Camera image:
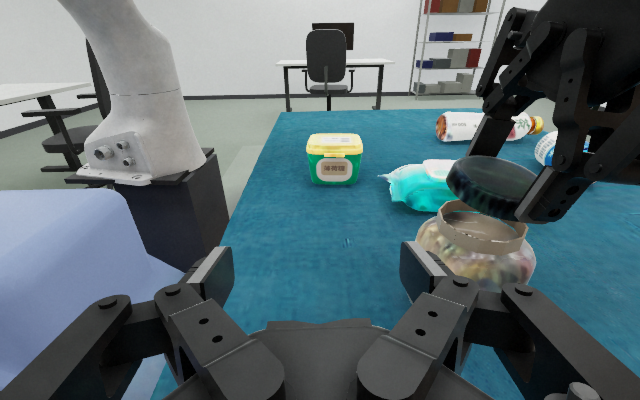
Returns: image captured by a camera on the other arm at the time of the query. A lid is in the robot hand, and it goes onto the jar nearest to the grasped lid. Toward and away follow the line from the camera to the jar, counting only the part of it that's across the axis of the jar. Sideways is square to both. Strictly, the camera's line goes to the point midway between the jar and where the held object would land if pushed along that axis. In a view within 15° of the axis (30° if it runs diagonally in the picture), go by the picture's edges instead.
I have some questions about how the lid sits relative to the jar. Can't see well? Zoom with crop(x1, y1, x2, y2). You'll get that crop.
crop(410, 110, 580, 280)
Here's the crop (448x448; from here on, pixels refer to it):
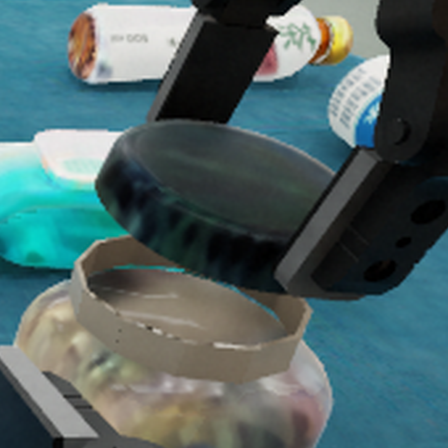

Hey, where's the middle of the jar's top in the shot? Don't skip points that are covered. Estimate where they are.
(187, 284)

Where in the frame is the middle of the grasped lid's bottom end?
(215, 216)

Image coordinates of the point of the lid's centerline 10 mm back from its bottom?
(233, 187)

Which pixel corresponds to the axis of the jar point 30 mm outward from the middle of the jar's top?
(216, 191)

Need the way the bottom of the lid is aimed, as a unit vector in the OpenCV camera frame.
[-0.13, 0.78, 0.61]

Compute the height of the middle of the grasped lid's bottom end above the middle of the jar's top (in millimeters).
19.6

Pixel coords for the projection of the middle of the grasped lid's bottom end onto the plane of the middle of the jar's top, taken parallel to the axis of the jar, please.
(196, 274)

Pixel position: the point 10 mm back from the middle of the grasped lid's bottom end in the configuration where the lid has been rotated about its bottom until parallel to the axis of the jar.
(225, 184)

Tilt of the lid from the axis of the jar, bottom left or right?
Left

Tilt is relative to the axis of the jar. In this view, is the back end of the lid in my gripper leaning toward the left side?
No

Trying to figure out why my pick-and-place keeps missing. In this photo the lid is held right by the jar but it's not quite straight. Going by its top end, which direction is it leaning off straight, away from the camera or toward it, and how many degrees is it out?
Toward the camera, 2°

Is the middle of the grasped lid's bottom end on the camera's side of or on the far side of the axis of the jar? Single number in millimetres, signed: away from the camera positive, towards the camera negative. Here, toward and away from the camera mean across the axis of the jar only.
7.1

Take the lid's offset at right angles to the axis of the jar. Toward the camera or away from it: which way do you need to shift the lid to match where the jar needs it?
Toward

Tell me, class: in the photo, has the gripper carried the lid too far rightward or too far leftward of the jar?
It has carried it too far rightward.

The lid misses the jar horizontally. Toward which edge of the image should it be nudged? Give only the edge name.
left
